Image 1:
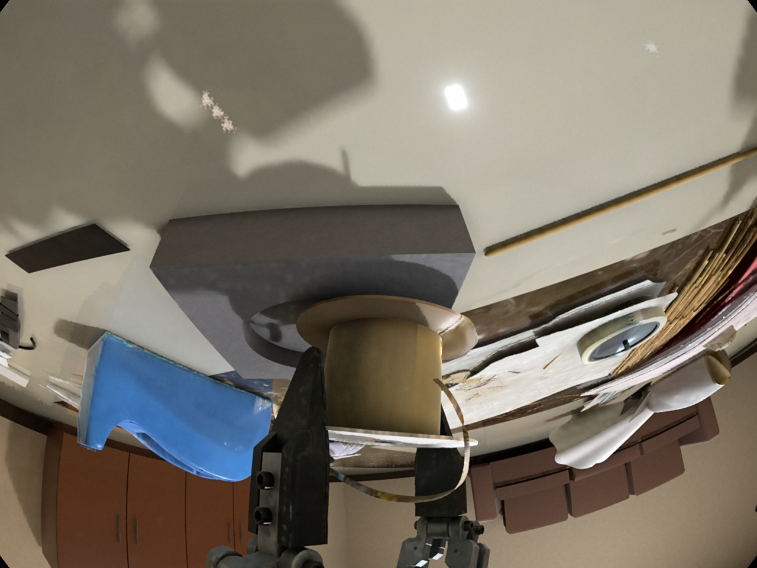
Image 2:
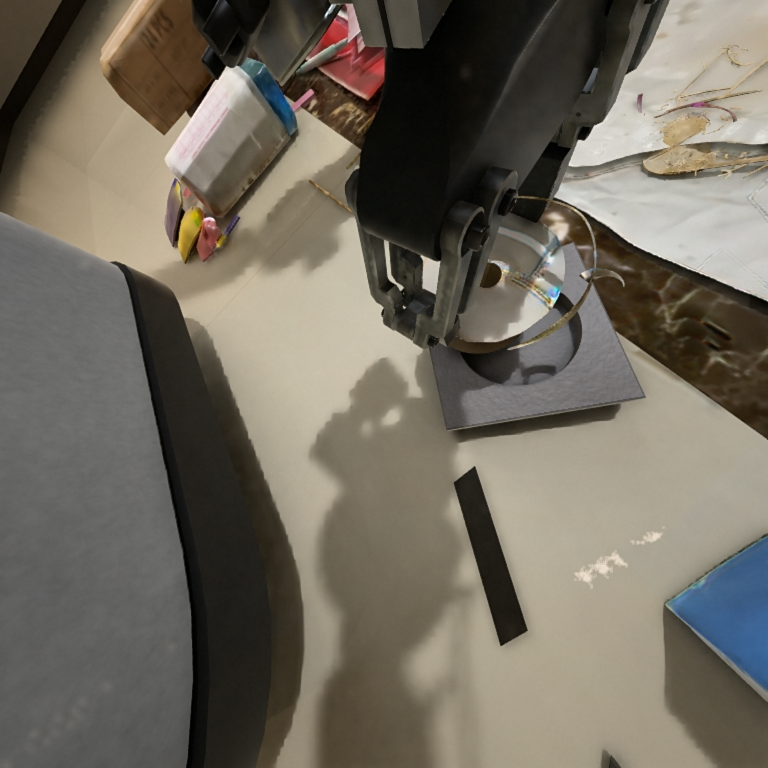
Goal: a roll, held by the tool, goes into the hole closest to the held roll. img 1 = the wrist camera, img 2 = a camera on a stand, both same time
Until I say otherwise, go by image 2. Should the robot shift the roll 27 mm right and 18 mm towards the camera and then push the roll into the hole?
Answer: No. Swing the roll's tail end 8° left and 7° away from the camera, pivoting on its leading end. Then make that move, and guide it straight in.
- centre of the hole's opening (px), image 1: (327, 342)
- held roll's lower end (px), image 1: (387, 339)
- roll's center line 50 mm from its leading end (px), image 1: (376, 460)
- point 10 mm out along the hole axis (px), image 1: (327, 362)
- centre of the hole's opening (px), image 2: (514, 331)
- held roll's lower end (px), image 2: (478, 303)
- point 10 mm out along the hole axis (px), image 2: (516, 326)
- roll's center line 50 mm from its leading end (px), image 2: (490, 267)
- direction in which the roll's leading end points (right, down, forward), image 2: [0.27, 0.06, 0.96]
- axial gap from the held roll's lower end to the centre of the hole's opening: 8 mm
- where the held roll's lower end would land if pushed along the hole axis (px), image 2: (478, 308)
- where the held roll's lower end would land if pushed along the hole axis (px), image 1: (385, 322)
